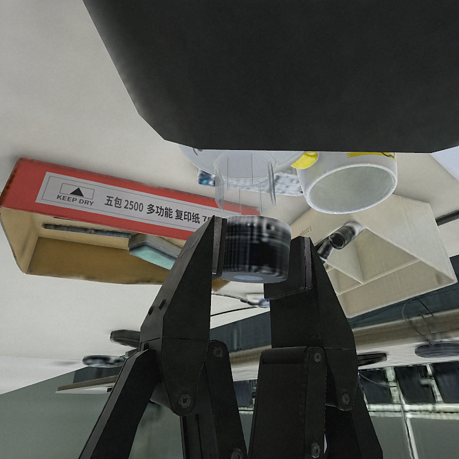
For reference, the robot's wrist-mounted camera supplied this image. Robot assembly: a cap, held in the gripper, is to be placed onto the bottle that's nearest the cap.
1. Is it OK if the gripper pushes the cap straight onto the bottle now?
Not yet. Swing the cap's back end 5° right and 11° closer to the camera, pivoting on its leading end. Shift the cap 2 mm left and 2 mm farther from the camera. Then guide it straight on.
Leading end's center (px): (251, 227)
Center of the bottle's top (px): (245, 203)
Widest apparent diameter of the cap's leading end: 79 px
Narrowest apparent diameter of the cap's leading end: 24 px
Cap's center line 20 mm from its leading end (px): (248, 277)
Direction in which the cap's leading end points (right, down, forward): [0.08, -0.96, 0.29]
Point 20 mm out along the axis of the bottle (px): (246, 246)
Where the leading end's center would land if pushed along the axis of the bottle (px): (250, 200)
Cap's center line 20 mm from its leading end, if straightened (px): (252, 275)
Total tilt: 12°
